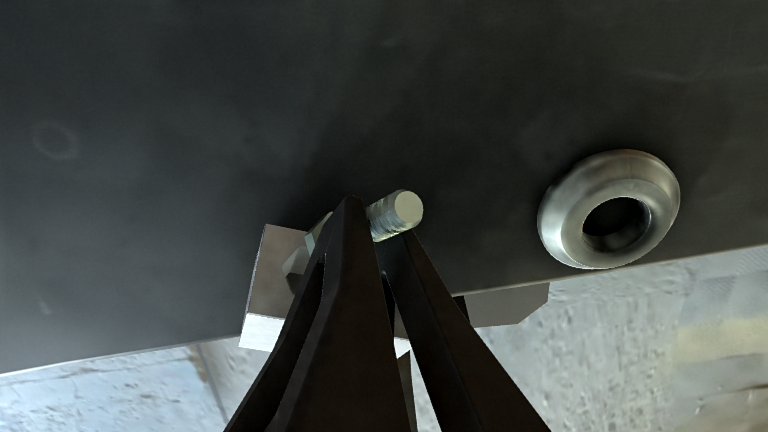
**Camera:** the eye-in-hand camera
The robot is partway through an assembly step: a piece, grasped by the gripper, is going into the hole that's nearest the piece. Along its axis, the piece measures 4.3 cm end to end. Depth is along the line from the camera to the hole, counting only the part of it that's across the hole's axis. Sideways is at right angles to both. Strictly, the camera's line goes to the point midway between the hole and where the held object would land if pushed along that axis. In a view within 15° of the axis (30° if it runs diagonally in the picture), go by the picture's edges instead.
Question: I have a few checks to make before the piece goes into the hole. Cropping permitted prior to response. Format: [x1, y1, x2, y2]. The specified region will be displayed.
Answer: [220, 120, 510, 410]
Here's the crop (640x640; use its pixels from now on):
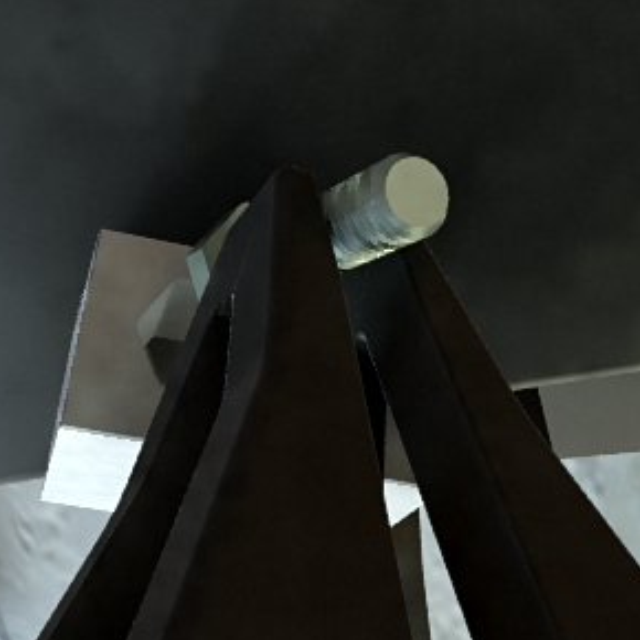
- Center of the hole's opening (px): (200, 335)
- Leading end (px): (243, 275)
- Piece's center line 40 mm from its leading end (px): (401, 199)
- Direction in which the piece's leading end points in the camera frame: [-0.45, 0.22, 0.86]
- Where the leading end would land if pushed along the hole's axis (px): (223, 315)
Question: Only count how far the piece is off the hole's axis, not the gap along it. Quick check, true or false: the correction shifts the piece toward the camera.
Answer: True
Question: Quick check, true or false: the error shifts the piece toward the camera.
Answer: False
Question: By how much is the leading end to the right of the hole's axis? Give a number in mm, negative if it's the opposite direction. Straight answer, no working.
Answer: 1.4
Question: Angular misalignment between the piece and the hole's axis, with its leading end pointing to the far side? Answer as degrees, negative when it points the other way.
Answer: 5
